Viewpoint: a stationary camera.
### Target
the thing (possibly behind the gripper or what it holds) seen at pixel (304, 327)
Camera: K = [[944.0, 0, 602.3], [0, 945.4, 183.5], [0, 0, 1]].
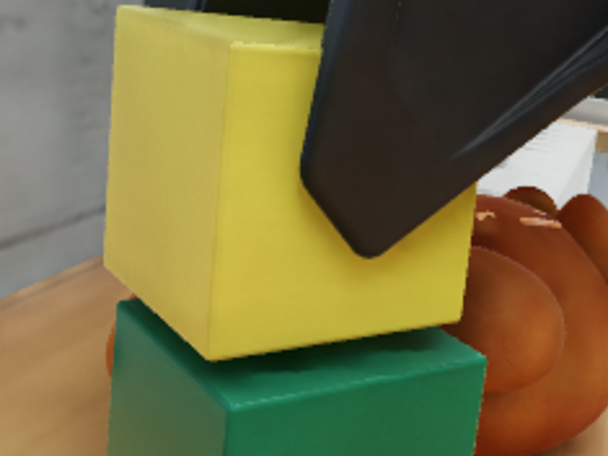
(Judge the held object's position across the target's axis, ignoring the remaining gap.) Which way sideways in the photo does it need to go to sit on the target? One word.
right

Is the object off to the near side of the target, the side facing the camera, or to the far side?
far

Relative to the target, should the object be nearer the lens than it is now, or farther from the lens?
Nearer
